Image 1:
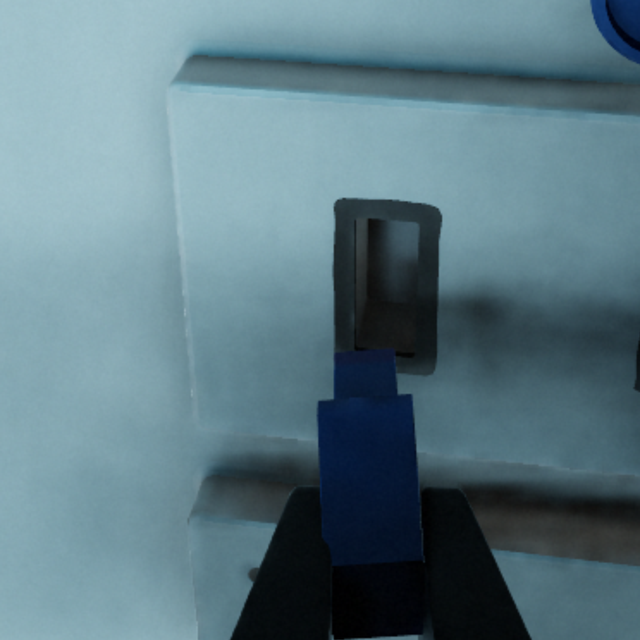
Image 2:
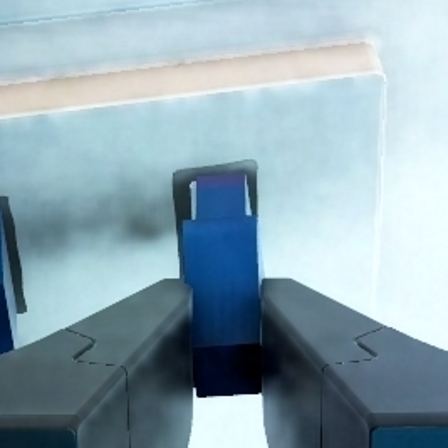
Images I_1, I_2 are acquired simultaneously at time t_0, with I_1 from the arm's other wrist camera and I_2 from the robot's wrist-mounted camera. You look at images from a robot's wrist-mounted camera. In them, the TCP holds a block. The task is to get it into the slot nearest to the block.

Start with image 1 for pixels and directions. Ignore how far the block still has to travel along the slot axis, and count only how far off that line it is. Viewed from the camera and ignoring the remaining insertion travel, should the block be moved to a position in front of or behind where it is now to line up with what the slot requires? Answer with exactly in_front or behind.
in_front
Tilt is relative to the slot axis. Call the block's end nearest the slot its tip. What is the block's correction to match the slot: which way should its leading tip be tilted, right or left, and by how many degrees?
Right, 8.9 degrees
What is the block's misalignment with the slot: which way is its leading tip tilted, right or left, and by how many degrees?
Left, 8.9 degrees
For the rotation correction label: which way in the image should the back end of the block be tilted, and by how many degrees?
Left, 8.9°
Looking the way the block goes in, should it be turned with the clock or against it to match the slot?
With it
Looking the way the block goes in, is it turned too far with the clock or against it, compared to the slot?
Against it
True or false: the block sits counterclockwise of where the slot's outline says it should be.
True.
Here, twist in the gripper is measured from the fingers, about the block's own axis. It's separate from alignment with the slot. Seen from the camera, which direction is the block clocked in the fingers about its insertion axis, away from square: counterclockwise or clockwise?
counterclockwise
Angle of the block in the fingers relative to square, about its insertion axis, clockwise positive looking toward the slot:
-5.6°
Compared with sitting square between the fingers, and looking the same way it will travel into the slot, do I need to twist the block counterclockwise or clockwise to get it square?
clockwise
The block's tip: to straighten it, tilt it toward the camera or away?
Toward, by 3.1°.
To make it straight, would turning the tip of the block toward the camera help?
Yes
